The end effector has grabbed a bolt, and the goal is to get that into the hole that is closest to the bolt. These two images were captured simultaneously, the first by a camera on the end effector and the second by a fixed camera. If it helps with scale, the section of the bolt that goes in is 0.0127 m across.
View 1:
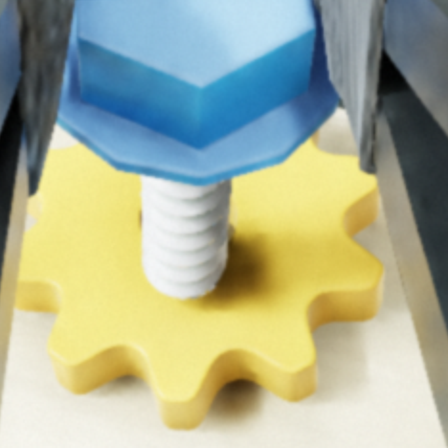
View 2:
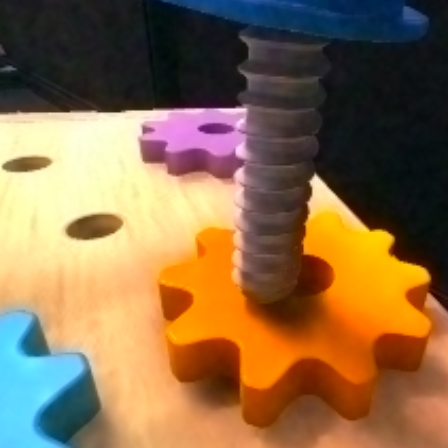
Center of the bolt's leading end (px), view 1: (184, 262)
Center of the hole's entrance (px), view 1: (188, 216)
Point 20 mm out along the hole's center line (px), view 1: (176, 135)
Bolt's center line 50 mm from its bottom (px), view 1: (190, 30)
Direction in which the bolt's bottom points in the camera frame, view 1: [0.02, 0.65, 0.76]
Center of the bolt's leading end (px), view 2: (268, 282)
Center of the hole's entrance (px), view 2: (301, 273)
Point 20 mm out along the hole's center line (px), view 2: (306, 183)
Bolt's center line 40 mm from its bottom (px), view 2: (289, 62)
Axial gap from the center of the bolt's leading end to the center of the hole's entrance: 1.7 mm
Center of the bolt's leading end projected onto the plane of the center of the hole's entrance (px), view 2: (268, 289)
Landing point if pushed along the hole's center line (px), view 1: (185, 268)
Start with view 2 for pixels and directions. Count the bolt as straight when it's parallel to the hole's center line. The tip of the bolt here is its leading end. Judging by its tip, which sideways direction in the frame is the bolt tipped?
Left
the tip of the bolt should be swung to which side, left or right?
right
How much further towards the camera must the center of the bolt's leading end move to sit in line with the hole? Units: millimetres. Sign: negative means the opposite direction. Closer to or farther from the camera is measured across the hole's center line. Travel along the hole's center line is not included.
-5.0
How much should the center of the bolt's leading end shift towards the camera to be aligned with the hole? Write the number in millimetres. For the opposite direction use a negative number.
-5.0
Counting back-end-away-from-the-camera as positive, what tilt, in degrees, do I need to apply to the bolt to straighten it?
4 degrees
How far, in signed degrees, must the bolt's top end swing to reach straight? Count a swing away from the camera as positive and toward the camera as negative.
+4°
